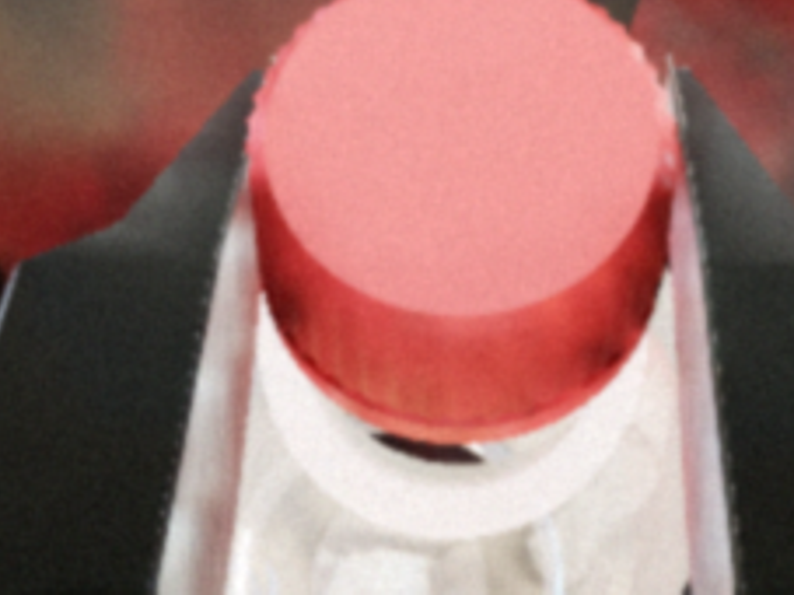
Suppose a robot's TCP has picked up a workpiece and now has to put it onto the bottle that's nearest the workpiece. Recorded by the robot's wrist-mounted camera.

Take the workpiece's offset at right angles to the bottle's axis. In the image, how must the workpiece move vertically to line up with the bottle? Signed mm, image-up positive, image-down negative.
-2.2 mm

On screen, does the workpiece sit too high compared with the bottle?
Yes

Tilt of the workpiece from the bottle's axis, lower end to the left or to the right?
right

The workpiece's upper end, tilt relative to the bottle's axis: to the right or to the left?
left

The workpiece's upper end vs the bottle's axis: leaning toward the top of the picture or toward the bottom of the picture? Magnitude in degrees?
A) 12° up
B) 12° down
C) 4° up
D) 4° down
A

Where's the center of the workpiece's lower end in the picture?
x=461, y=246

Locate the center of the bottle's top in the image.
x=453, y=326

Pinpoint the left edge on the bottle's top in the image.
x=255, y=324

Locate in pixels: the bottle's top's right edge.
x=648, y=329

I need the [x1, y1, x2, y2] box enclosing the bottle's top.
[256, 137, 646, 534]

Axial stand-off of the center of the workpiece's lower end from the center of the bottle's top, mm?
Unclear when looking along the axis: about 12 to 29 mm. A look from the side would help.

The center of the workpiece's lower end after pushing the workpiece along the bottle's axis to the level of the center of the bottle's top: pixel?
x=451, y=299

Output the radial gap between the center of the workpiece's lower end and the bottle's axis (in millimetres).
2.2
